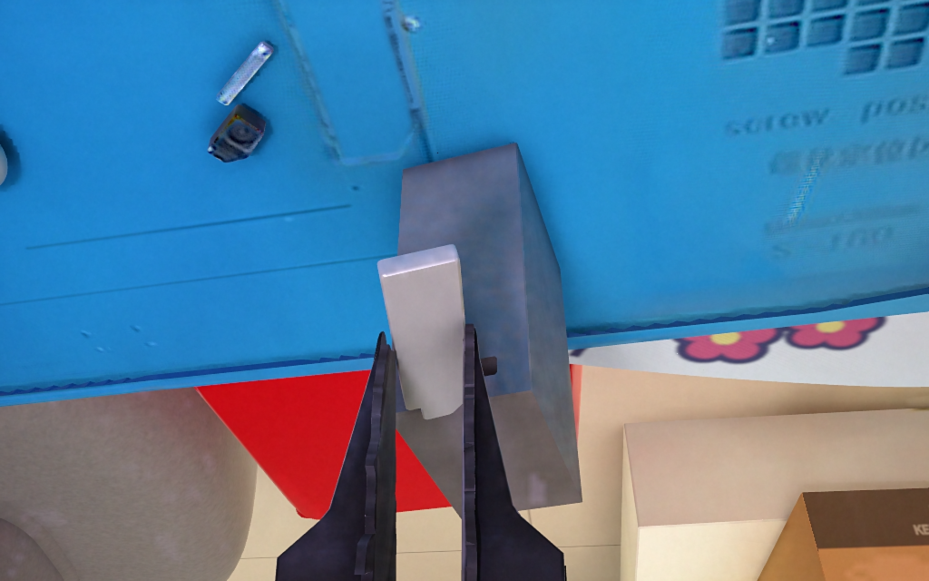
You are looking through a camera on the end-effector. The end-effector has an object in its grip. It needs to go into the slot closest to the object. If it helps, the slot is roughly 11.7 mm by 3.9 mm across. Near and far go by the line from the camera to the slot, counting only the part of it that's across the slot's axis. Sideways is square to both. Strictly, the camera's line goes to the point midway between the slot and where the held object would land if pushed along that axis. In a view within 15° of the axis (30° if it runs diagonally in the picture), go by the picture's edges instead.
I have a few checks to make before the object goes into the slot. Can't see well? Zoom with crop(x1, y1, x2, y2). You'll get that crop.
crop(270, 200, 580, 510)
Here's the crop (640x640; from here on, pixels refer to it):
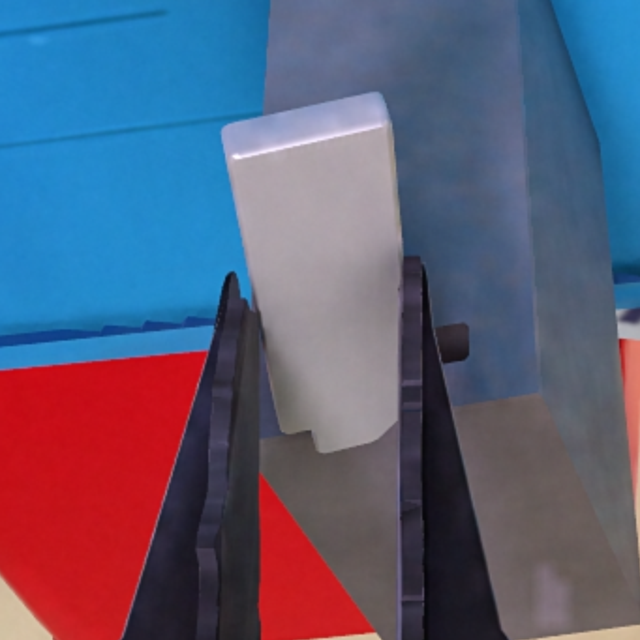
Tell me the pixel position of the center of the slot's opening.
(403, 351)
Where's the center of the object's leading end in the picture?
(351, 432)
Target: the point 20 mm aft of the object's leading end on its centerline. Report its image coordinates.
(330, 285)
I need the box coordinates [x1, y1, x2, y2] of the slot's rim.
[338, 321, 469, 382]
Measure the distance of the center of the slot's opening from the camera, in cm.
15.5 cm
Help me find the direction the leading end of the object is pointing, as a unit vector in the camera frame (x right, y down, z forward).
[0.05, 0.64, 0.76]
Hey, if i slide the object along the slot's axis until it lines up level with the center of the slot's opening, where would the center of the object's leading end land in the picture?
(366, 456)
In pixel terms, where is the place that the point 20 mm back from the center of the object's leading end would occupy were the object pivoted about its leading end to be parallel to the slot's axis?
(265, 294)
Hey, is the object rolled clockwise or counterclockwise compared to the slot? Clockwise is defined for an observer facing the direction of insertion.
counterclockwise
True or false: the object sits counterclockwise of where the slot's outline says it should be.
True.
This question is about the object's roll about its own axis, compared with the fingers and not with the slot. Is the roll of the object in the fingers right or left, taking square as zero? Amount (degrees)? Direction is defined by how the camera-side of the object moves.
15 degrees right
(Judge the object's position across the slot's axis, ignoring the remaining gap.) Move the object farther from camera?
Yes
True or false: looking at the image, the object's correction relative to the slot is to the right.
True
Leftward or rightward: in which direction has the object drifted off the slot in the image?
Leftward
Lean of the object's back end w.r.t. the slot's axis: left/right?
right
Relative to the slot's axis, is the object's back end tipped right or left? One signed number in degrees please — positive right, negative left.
13
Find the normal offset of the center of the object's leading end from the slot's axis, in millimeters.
10
